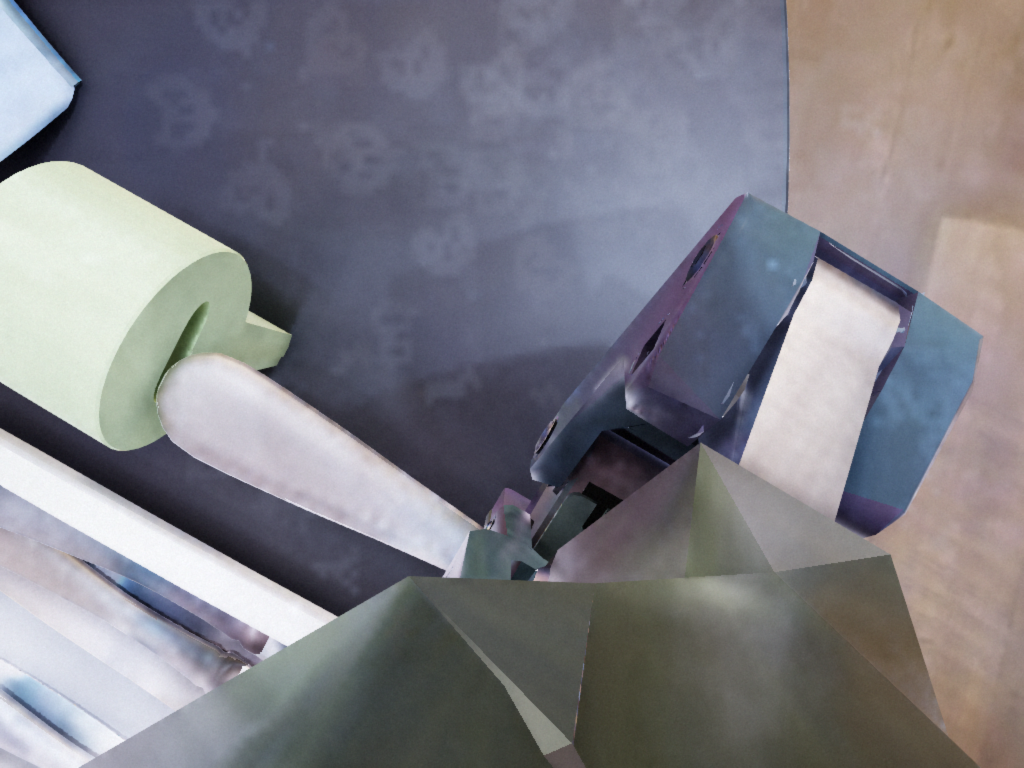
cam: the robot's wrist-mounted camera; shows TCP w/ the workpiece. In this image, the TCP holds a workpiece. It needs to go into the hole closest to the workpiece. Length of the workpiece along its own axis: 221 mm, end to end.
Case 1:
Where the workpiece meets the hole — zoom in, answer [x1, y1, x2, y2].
[0, 180, 500, 680]
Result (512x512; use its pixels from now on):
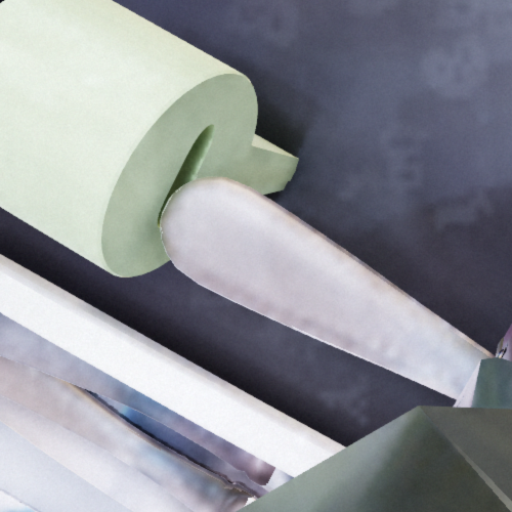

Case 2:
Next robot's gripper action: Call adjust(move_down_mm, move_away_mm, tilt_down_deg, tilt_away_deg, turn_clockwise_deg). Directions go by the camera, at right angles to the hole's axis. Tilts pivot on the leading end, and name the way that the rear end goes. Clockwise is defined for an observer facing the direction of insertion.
adjust(-6.2, 5.1, 1, -9, 0)
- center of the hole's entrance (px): (186, 176)
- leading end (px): (167, 203)
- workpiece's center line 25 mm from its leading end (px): (282, 268)
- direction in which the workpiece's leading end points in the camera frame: [-0.87, -0.50, -0.04]
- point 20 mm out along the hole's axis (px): (271, 226)
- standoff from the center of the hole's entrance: 2 mm
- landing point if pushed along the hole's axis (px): (157, 197)
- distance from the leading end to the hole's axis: 8 mm
